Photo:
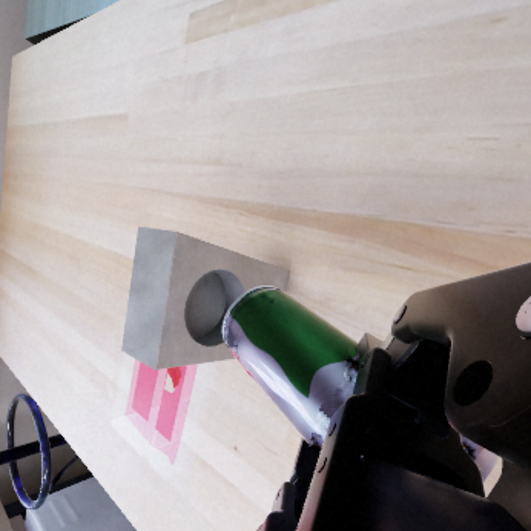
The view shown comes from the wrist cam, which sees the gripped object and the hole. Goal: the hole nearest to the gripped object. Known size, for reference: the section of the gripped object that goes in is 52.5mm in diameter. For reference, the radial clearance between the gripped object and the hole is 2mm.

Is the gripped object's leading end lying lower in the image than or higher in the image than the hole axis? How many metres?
higher, 0.0004 m

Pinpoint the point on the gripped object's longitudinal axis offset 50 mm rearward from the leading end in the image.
(306, 365)

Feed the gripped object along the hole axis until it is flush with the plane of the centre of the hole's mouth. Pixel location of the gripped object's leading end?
(218, 308)

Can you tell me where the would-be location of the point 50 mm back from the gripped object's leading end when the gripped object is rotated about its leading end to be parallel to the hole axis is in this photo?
(324, 342)

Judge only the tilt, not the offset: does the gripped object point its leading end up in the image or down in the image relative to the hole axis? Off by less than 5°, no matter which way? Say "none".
up

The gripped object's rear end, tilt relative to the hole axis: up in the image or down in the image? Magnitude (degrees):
down, 17°

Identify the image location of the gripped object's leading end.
(257, 321)

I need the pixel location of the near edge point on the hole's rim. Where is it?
(186, 298)

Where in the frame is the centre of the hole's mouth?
(218, 309)

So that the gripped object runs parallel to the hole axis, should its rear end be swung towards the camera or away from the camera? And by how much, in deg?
away, 10°

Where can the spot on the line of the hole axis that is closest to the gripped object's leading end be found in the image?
(257, 321)
